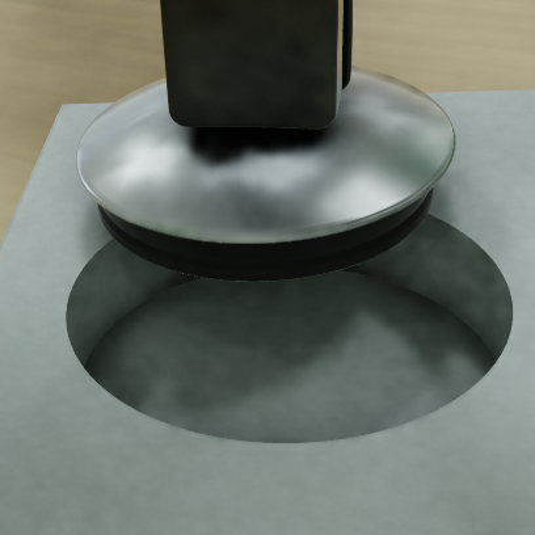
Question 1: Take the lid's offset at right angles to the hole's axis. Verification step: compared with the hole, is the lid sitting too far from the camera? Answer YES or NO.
YES
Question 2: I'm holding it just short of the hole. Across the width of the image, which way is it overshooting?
To the left.
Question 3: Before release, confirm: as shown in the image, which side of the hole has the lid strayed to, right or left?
Left
